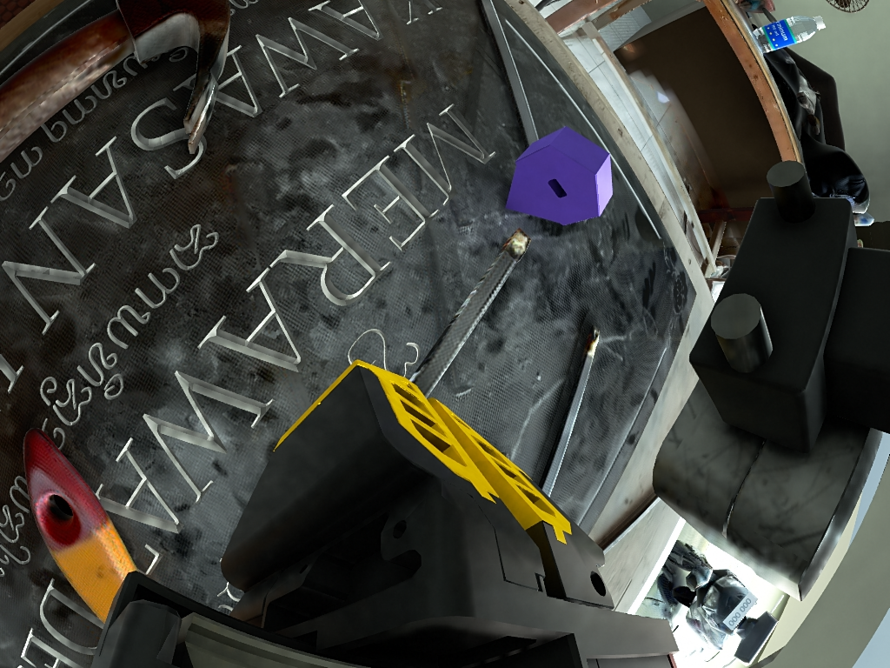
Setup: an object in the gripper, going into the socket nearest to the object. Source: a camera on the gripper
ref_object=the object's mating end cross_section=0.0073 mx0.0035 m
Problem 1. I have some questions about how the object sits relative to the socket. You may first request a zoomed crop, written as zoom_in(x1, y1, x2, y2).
zoom_in(430, 120, 600, 290)
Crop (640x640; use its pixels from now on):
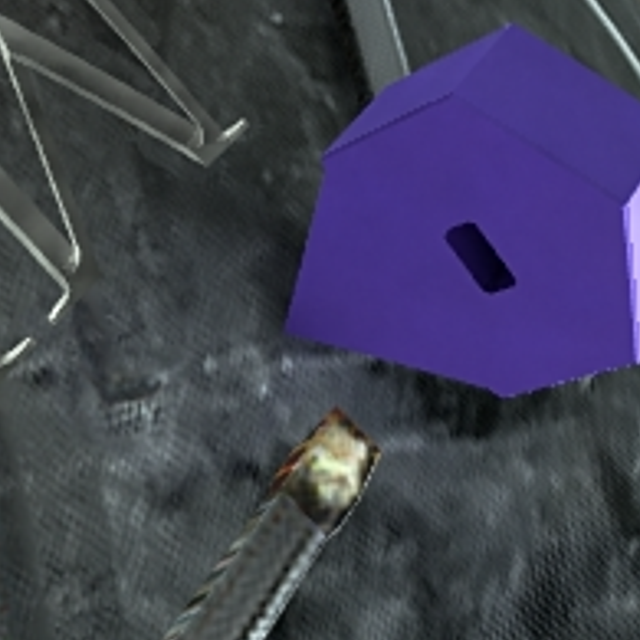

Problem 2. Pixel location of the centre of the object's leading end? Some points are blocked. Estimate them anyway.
(358, 428)

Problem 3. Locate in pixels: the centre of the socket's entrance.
(479, 258)

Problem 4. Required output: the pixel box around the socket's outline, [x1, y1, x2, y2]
[439, 219, 519, 295]

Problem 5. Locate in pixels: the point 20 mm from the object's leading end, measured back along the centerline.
(247, 591)

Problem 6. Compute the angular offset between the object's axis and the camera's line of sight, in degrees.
61°

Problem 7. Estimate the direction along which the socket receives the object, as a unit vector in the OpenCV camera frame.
[0.57, -0.76, 0.32]

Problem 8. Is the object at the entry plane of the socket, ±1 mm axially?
No

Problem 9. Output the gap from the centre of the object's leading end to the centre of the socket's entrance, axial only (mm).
32.6 mm

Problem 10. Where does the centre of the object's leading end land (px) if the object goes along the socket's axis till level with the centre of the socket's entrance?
(500, 236)

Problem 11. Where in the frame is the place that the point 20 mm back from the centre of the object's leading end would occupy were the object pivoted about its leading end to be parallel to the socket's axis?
(249, 575)

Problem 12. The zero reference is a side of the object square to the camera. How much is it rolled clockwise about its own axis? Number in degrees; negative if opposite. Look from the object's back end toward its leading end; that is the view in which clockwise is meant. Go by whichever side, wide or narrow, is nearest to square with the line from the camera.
22

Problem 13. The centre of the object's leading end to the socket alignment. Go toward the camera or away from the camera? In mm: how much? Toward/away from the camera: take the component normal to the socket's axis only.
Away, 4.6 mm

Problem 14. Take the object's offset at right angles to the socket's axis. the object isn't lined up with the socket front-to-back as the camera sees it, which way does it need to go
back, away from the camera

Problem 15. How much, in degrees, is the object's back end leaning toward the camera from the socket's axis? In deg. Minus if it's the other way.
-8

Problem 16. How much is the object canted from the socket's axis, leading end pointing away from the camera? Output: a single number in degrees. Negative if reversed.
-8

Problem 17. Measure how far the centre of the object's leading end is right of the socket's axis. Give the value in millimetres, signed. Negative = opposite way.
0.4
